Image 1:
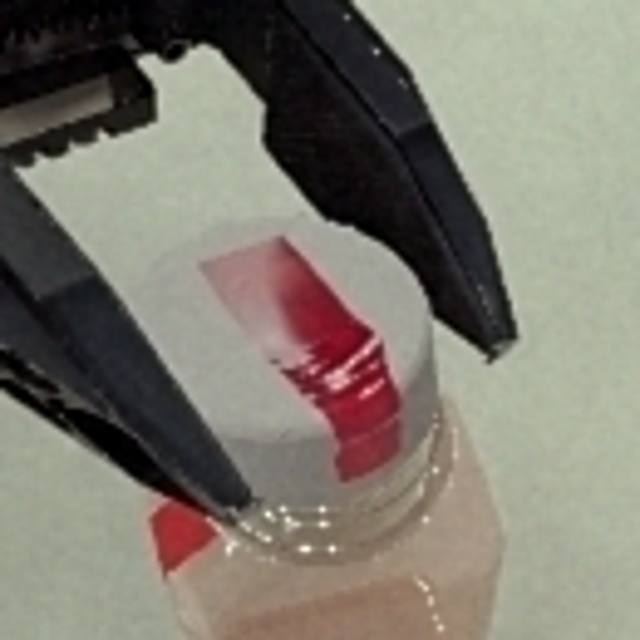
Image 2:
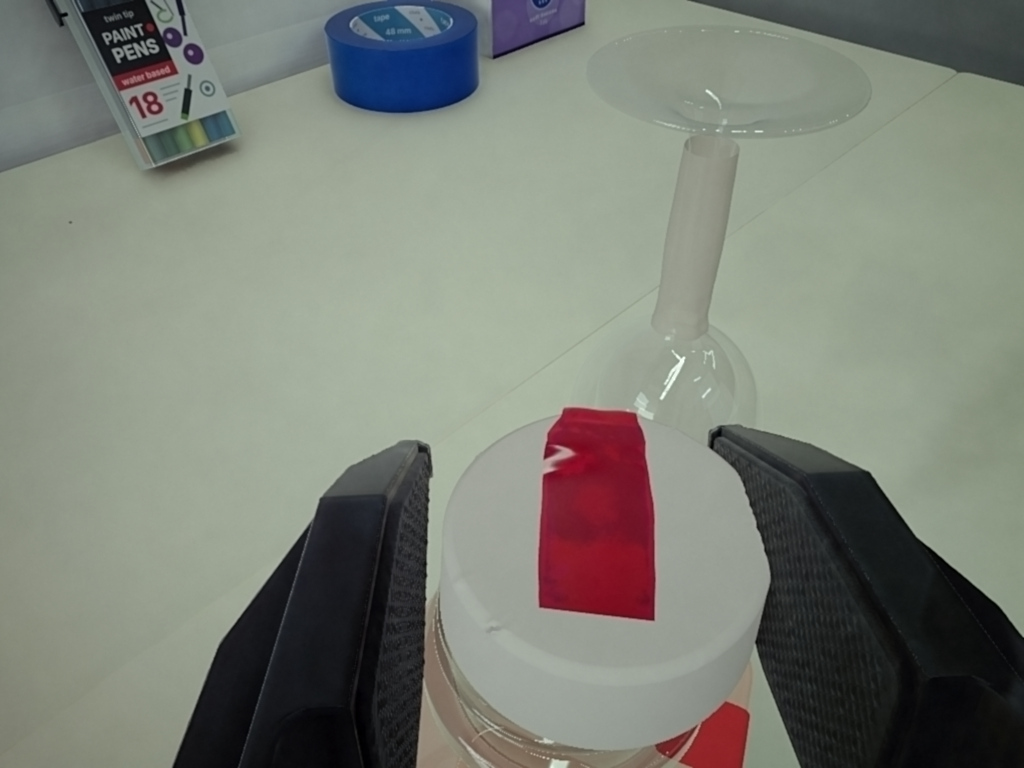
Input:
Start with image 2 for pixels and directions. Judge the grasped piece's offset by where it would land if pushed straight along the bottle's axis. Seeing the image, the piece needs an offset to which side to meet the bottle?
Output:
The left
